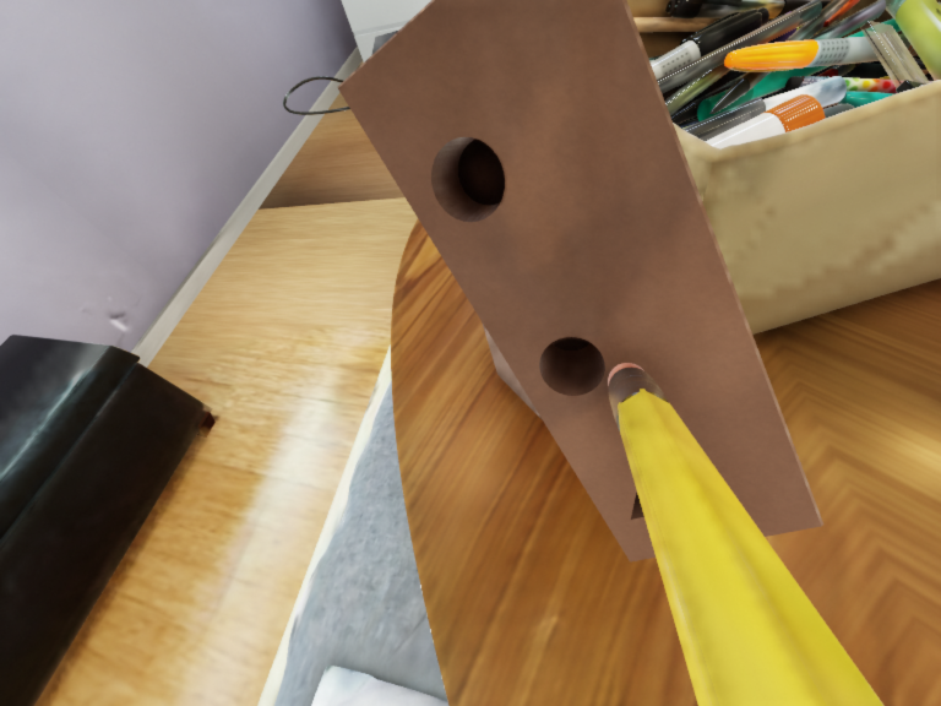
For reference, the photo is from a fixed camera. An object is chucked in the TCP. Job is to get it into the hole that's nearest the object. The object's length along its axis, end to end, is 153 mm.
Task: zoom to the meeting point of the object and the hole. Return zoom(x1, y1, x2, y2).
zoom(460, 290, 750, 580)
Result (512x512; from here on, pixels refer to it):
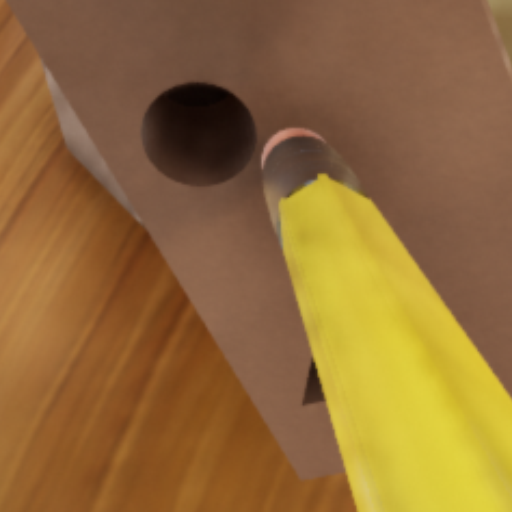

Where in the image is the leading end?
(296, 160)

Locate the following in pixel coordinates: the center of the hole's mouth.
(197, 136)

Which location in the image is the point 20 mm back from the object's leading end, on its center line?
(329, 233)

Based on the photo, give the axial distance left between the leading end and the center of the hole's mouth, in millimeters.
9

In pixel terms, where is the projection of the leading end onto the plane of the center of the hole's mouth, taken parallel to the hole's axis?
(285, 118)

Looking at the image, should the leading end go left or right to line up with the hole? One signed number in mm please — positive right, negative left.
-10

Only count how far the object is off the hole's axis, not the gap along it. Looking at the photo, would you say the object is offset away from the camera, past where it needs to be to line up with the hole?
No

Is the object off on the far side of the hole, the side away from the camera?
No

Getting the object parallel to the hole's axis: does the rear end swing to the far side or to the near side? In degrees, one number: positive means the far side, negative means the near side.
16
